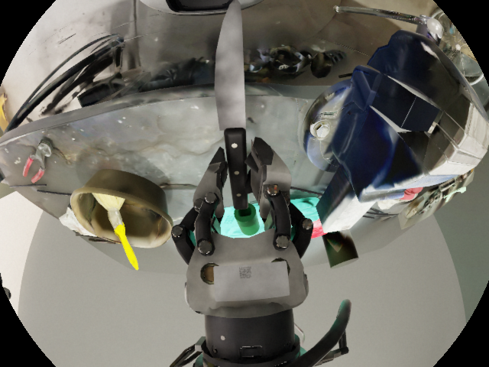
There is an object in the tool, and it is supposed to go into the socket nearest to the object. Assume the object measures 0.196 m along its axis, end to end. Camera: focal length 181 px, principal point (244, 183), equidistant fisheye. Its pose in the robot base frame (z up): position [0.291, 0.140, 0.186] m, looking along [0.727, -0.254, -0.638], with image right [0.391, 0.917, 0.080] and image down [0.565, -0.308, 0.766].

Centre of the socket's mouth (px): (244, 212)
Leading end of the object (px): (240, 206)
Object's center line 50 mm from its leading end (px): (238, 177)
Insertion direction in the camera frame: [0.17, 0.62, 0.77]
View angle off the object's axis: 34°
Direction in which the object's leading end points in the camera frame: [0.03, 0.66, 0.75]
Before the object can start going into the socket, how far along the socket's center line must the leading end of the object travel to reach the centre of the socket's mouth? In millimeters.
Hard to tell from this far: probably 22 to 47 mm. A closer look would help.
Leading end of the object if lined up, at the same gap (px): (240, 200)
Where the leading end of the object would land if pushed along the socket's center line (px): (245, 217)
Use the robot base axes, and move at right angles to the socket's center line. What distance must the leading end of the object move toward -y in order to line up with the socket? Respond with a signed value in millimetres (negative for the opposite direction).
0
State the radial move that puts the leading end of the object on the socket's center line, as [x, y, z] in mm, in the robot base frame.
[0.1, 0.5, -8.6]
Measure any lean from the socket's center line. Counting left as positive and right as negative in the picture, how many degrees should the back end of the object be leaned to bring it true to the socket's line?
9°
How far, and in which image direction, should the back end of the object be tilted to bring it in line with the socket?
9° to the left
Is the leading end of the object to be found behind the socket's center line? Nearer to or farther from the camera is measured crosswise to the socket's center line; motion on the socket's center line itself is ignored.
No
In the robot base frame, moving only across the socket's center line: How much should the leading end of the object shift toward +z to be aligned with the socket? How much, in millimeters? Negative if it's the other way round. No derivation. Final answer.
-9
